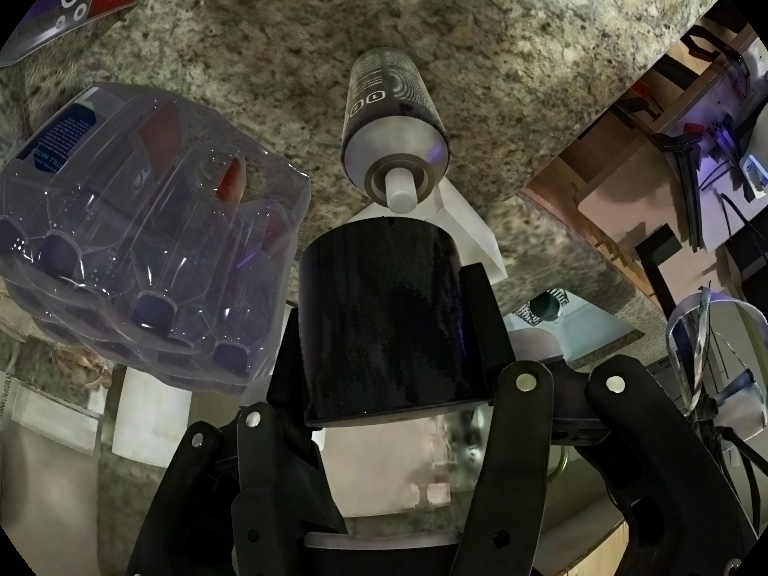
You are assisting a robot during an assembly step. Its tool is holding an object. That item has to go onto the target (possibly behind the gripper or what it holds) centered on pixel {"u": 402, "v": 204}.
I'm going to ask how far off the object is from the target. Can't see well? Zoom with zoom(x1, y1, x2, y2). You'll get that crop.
zoom(240, 130, 560, 450)
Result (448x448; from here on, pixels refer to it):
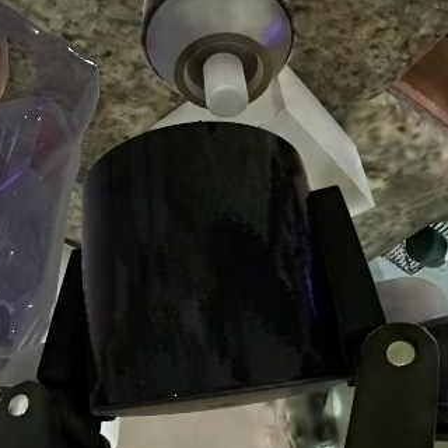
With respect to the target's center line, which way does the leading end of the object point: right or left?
Left
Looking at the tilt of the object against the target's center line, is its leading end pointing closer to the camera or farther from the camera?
Closer
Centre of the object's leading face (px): (194, 193)
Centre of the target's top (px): (227, 104)
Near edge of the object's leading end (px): (184, 122)
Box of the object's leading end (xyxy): [81, 121, 304, 241]
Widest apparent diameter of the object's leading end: 224 px
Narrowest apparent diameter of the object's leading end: 118 px
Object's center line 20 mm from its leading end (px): (205, 274)
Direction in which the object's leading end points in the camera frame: [-0.12, -0.88, 0.45]
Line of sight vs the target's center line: 41.8°
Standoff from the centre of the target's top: 30.6 mm
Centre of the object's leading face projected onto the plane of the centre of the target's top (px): (191, 105)
